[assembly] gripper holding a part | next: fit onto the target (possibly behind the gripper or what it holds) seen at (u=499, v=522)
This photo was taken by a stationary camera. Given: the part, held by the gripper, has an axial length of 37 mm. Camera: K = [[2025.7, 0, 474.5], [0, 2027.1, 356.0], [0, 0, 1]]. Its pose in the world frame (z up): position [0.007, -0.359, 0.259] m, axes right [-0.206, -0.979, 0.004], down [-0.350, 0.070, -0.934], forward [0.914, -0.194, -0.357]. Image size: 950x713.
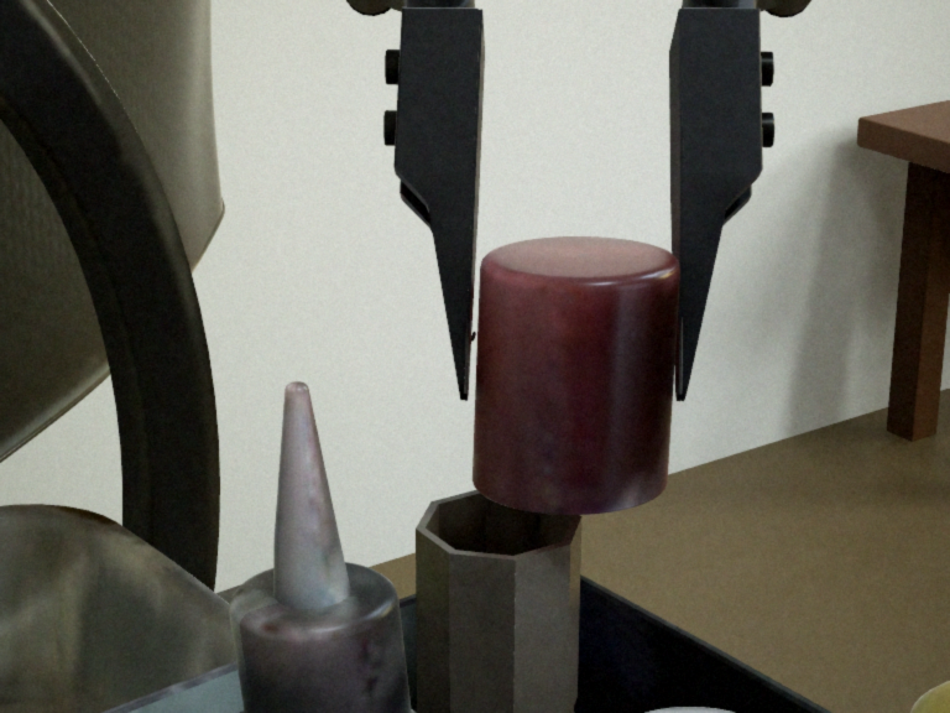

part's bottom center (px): x=569, y=481
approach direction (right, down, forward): [0.00, 0.93, 0.36]
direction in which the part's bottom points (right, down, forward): [-0.01, 0.96, 0.27]
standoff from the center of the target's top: 6.0 mm
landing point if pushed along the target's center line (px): x=569, y=516
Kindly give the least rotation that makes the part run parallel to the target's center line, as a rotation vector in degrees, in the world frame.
[-1, -5, 0]
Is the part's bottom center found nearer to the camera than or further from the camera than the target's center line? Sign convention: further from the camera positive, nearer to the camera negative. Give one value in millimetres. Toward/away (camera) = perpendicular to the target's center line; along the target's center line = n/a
2.8
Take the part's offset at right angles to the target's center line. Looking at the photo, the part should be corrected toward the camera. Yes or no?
Yes
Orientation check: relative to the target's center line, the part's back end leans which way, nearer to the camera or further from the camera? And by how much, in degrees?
further, 5 deg
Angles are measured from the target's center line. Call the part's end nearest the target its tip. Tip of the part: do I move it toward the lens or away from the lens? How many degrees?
Away from the lens, 5°
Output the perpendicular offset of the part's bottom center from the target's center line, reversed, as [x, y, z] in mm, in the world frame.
[-0.1, 11.4, 0.0]
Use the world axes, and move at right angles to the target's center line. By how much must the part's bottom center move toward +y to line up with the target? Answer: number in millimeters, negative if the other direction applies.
11.4
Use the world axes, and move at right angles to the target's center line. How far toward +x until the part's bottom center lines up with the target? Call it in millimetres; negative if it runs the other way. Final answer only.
-0.1
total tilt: 5 deg
